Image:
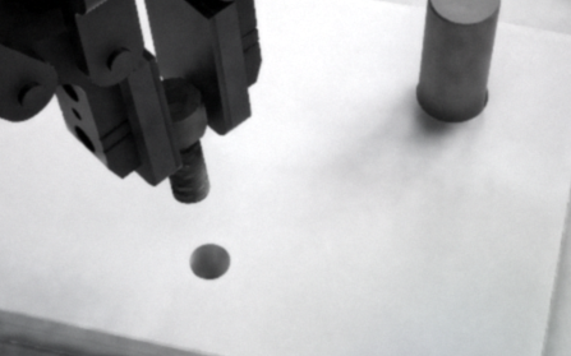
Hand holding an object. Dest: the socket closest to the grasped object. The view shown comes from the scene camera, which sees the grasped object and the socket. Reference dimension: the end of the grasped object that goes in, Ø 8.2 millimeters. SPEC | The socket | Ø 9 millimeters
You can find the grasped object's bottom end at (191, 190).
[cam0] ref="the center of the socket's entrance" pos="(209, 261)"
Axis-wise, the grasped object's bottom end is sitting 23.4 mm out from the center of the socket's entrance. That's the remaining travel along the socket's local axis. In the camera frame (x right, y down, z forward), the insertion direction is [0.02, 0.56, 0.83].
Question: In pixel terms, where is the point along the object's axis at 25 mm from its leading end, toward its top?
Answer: (172, 111)
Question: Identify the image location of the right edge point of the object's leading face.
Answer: (211, 187)
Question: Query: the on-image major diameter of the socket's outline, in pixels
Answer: 40 px
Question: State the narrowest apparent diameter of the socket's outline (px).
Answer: 35 px
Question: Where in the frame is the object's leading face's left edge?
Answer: (172, 193)
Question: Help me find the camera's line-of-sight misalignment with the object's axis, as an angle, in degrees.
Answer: 41°
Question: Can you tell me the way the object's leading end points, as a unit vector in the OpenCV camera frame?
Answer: [0.13, 0.65, 0.75]
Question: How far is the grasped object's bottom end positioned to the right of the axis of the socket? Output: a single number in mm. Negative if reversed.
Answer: -2.5
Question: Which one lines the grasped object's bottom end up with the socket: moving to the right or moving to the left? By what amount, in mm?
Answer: right, 2.5 mm
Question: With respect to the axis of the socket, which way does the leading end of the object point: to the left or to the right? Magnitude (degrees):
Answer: right, 5°
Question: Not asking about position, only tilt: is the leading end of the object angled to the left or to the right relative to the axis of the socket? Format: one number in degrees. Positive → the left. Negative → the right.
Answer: -5
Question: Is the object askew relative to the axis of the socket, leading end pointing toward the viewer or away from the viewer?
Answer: toward
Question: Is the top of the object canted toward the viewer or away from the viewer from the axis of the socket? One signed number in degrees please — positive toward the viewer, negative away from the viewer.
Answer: -8
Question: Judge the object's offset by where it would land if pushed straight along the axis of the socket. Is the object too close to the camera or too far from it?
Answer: Too far
